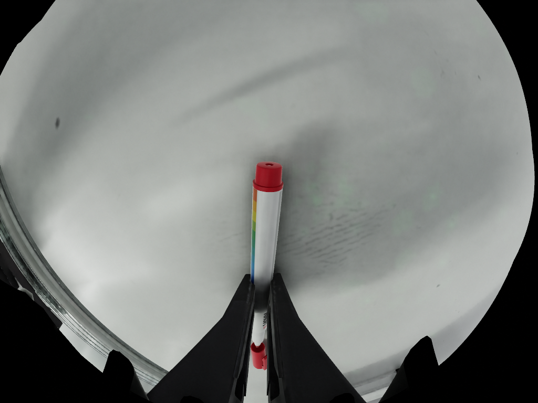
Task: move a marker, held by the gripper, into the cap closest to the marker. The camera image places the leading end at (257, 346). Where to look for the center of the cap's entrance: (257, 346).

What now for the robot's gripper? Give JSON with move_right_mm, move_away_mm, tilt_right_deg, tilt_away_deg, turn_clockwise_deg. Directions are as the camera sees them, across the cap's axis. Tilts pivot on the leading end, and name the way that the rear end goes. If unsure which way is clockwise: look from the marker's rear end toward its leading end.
{"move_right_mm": 0.3, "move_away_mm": 0.3, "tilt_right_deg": -3, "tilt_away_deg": 2, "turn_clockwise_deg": 0}

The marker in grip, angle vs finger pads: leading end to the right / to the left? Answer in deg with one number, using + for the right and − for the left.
0

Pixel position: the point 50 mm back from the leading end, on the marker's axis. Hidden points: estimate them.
(259, 314)

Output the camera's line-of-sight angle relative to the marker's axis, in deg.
23°

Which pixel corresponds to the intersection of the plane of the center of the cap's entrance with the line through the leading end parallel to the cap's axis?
(257, 347)

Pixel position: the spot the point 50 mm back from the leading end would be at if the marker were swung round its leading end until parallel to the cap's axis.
(253, 311)
